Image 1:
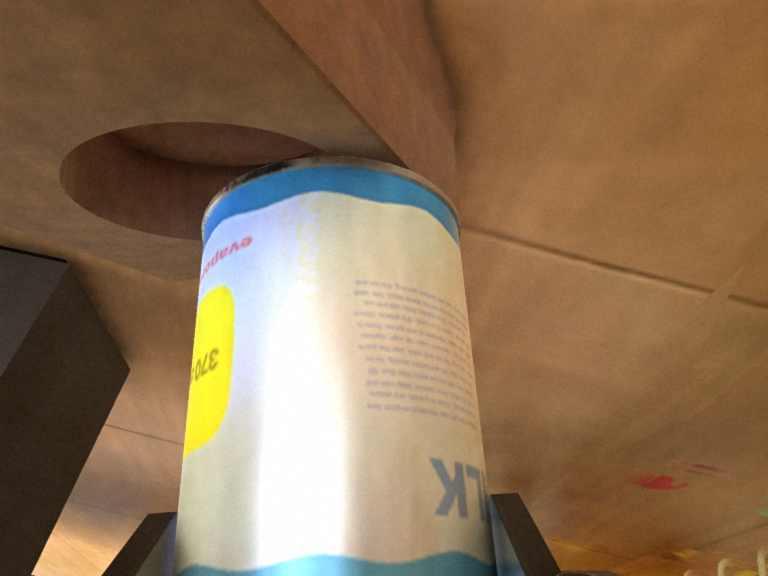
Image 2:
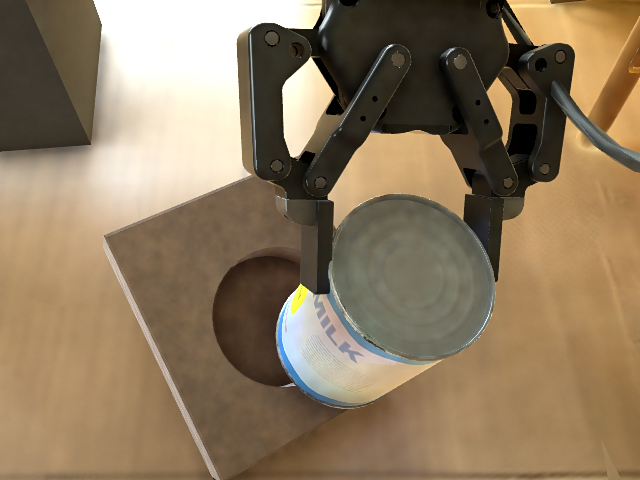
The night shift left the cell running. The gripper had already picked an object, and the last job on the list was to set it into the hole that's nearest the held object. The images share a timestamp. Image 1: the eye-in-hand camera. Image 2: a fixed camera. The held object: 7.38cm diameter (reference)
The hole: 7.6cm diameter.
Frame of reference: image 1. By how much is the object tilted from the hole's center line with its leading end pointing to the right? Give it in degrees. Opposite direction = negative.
2
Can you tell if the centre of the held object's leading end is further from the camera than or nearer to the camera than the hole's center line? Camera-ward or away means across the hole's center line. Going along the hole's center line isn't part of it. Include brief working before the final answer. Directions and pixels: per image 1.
Image 1: leading end at (333, 235), hole at (215, 194)
Image 2: leading end at (342, 340), hole at (282, 315)
Let g be the gap along the axis, d the offset away from image 1's camera, and s the offset to the right in image 1
s ≈ 32.4 mm
In image 1 it looks 10.4 mm out along the axis: 0.92 g + 0.4 d - 0.04 s = 10.4
In image 2 it looks 25.1 mm across the axis (down is positive): 0.88 d + 0.47 s = 25.1
Solving: g = 7.8 mm, d = 11.2 mm
So: Further
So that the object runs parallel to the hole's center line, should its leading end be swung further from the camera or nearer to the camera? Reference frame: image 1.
Nearer
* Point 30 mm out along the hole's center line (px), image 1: (214, 301)
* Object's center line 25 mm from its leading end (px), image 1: (334, 313)
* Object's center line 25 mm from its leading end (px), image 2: (356, 326)
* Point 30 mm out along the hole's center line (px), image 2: (297, 308)
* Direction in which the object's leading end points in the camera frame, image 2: [-0.27, 0.41, 0.87]
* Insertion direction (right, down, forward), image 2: [-0.30, 0.21, 0.93]
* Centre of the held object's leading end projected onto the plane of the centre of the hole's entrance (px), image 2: (337, 341)
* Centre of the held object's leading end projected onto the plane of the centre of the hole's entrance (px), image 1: (332, 210)
